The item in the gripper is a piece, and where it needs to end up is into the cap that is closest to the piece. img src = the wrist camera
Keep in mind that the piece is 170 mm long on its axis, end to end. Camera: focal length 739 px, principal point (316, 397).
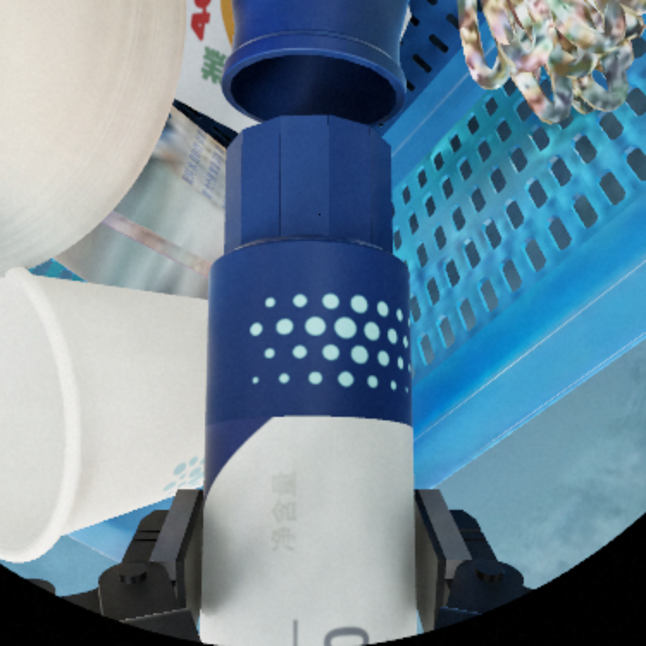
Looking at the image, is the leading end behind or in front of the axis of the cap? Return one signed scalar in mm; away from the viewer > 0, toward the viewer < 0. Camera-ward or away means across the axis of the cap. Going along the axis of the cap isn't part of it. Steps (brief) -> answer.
Leading end at (309, 157), cap at (313, 97)
Gap along the axis ≈ 17.7 mm
Pushed straight in, it lands at (313, 88)
Its miss has a component of 8.0 px toward the viewer
Scale that way ≈ 1.78 px/mm
Offset = 8.0 / 1.78 = 4.5 mm
Answer: -4.5

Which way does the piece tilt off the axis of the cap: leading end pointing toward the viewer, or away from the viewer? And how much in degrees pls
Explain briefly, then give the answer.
If it were straight, the piece would be seen about 70° from end-on
It's seen about 63° from end-on
Its rear end leans 70 - 63 = 7° toward the viewer, so its leading end points away from the viewer
Answer: 7° away

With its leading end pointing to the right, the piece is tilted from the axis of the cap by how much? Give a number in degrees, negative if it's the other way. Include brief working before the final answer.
Leading end at (309, 157)
50 mm back along its center line: (308, 351)
If it were straight, that would be at (297, 355)
The difference has a component of 11.3 px to the right
At about 4.08 px/mm, that's 11.3 / 4.08 = 2.8 mm
Its rear end leans asin(2.8 / 50) = 3° that way, so its leading end points to the left
Answer: -3
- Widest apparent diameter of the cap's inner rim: 167 px
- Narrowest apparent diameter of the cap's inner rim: 75 px
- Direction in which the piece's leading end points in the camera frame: [0.00, -0.99, 0.16]
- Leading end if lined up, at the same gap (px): (309, 164)
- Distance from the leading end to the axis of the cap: 4.5 mm
